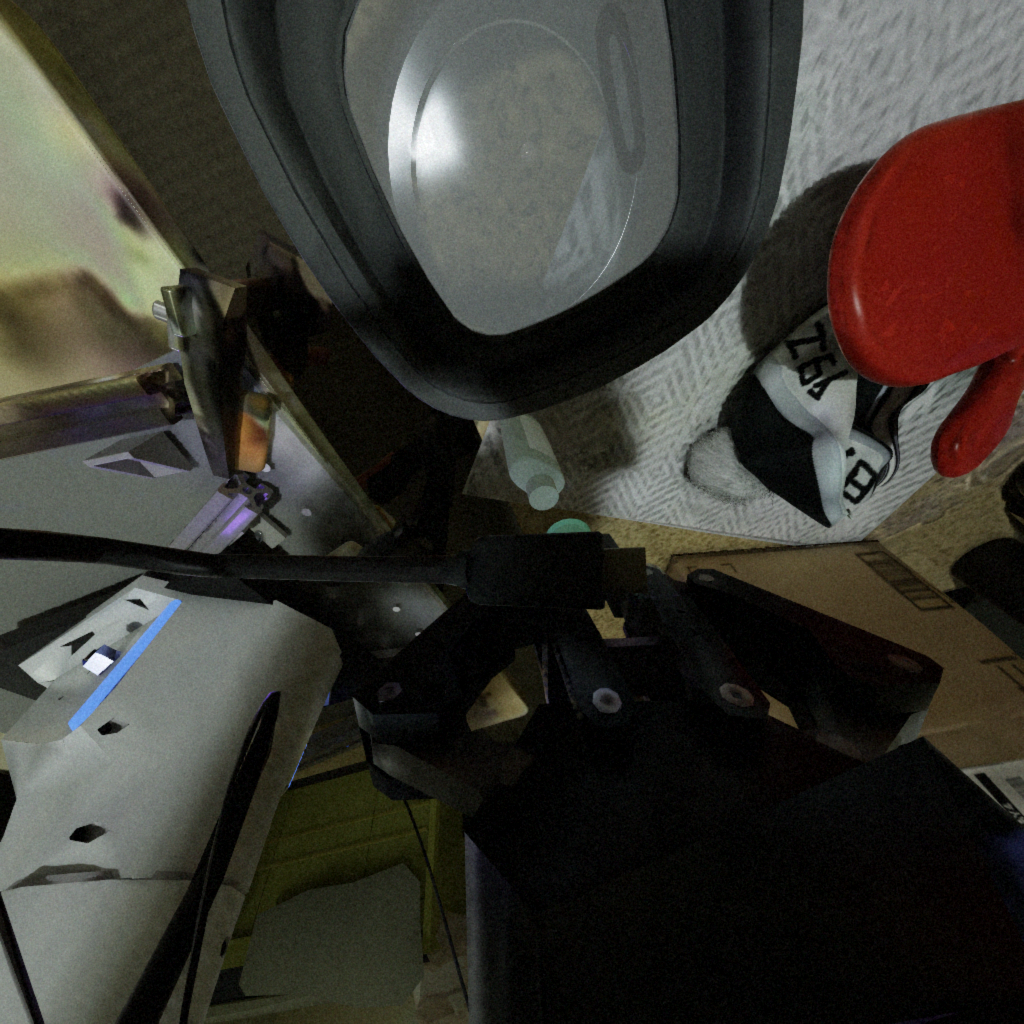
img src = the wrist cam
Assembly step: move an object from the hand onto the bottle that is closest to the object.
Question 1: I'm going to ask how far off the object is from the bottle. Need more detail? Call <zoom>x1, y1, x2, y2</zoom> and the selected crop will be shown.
<zoom>490, 480, 610, 600</zoom>
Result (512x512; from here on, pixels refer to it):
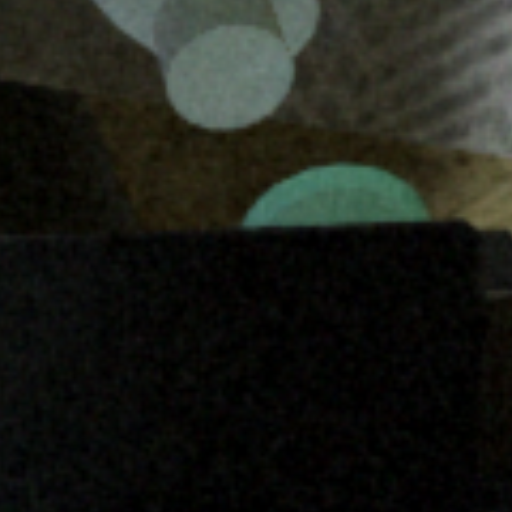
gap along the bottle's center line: 37 mm
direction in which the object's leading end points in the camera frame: [-0.05, -0.62, 0.79]
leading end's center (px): (332, 237)
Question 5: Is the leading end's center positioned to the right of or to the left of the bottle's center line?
right
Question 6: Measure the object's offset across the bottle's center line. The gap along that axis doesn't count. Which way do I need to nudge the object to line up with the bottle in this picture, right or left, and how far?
Left, 6 mm
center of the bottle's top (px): (229, 78)
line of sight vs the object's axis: 43 deg
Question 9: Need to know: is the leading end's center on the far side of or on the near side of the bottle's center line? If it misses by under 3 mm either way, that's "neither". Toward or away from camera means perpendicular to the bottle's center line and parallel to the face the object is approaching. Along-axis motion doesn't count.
neither
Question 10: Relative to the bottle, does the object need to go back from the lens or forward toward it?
Back from the lens, 2 mm.
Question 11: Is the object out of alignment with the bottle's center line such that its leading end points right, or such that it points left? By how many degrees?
3 deg right
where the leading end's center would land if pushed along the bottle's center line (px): (268, 55)
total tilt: 3 deg
